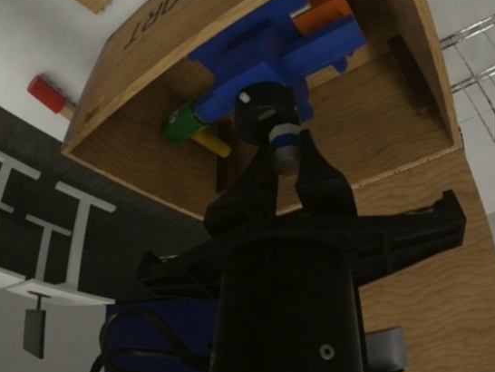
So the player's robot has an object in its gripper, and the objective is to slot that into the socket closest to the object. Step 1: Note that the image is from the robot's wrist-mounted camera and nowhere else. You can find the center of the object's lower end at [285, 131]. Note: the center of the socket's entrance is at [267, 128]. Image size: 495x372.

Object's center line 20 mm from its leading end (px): [288, 155]
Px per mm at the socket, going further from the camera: 0.9
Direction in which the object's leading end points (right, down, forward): [-0.09, -0.82, 0.56]
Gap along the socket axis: 1 mm
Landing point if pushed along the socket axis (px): [285, 131]
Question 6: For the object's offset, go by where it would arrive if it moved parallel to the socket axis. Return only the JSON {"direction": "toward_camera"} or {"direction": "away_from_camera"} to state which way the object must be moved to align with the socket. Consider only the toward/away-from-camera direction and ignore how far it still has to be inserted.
{"direction": "toward_camera"}
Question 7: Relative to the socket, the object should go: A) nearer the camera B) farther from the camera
A
